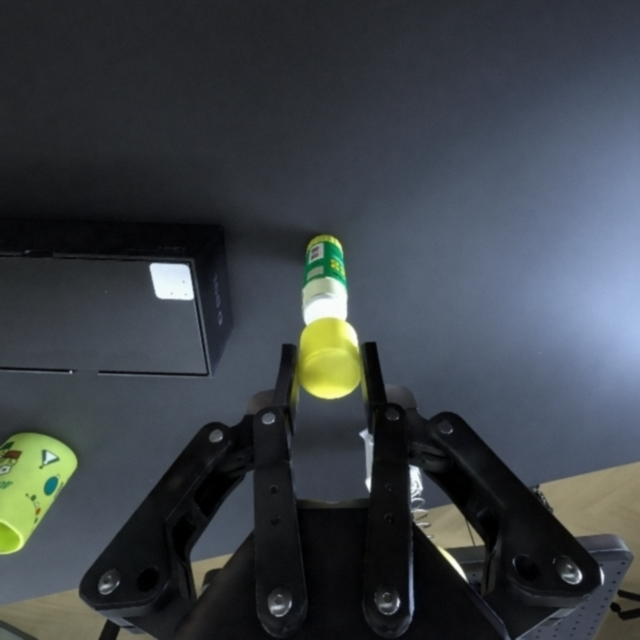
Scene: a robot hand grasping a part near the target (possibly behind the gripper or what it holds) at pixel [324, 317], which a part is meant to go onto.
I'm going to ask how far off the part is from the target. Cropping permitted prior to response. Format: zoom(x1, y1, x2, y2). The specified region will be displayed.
zoom(280, 270, 420, 410)
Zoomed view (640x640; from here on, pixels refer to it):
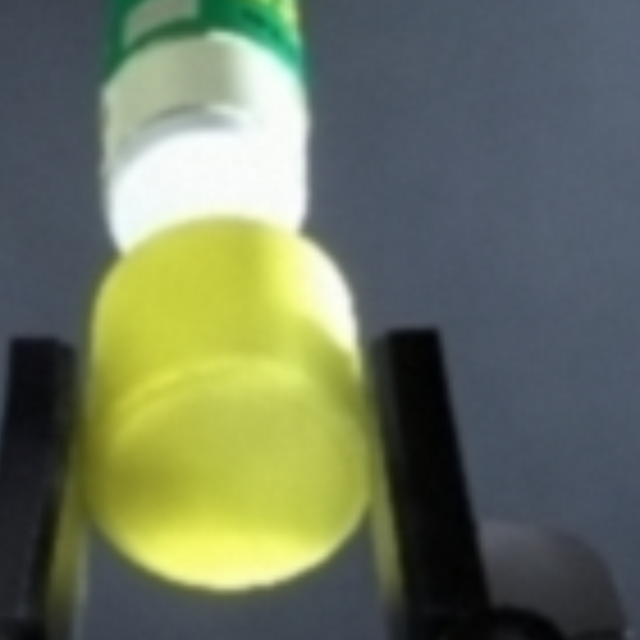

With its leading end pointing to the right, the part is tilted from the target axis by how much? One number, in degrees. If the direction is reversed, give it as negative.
0

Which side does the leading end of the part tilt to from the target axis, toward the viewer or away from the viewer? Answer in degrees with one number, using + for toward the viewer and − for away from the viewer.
-1

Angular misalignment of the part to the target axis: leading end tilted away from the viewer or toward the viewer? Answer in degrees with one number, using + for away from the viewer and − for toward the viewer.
1

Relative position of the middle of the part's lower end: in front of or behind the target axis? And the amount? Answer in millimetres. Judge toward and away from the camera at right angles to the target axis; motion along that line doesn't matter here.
3.9 mm behind
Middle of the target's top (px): [203, 216]
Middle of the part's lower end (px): [223, 326]
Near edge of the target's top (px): [202, 129]
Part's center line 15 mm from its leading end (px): [225, 402]
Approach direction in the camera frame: [0.01, -0.52, 0.86]
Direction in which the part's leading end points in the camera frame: [0.00, -0.51, 0.86]
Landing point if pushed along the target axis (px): [221, 241]
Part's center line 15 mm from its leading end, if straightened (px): [224, 403]
